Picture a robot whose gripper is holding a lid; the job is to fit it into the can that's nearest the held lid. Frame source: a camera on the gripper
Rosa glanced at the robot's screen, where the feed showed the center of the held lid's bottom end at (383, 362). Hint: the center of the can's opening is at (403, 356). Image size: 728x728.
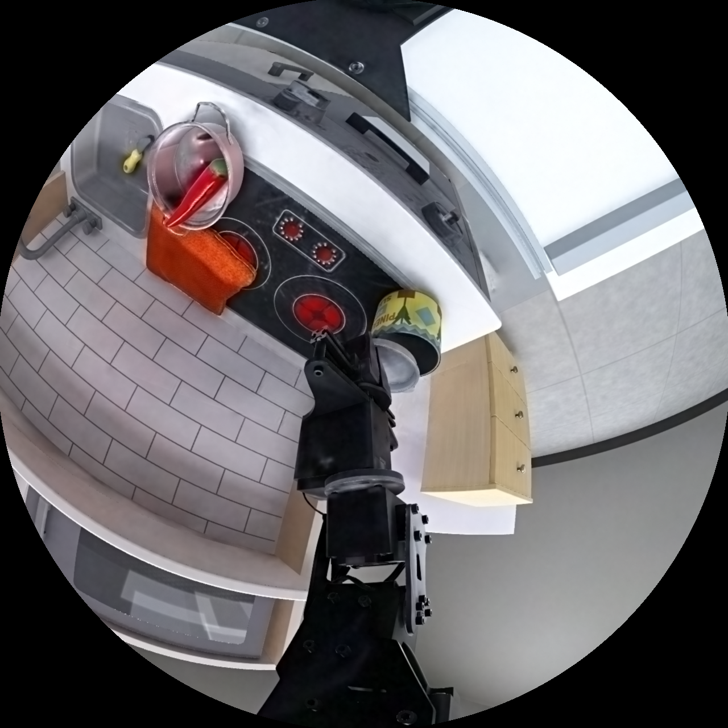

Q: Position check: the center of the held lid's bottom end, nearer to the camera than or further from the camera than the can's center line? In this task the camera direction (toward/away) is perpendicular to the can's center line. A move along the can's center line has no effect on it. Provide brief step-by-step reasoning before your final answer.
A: Leading end at (383, 362), can at (403, 356)
Gap along the axis ≈ 5.9 mm
Pushed straight in, it lands at (384, 357)
Its miss has a component of 3.6 px further from the camera
Scale that way ≈ 0.71 px/mm
Offset = 3.6 / 0.71 = 5.1 mm
So: further
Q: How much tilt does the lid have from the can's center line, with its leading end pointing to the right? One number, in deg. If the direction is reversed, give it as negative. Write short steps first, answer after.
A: Leading end at (383, 362)
10 mm back along its center line: (380, 371)
If it were straight, that would be at (380, 372)
The difference has a component of 0.7 px to the left
At about 1.22 px/mm, that's 0.7 / 1.22 = 0.6 mm
Its rear end leans asin(0.6 / 10) = 3° that way, so its leading end points to the right
So: 3
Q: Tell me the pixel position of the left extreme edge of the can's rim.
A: (368, 350)
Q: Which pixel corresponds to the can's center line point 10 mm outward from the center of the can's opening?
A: (401, 366)
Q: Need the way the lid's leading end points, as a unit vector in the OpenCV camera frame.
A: [0.27, -0.77, 0.58]
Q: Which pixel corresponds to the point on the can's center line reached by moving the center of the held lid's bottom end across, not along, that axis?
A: (402, 362)
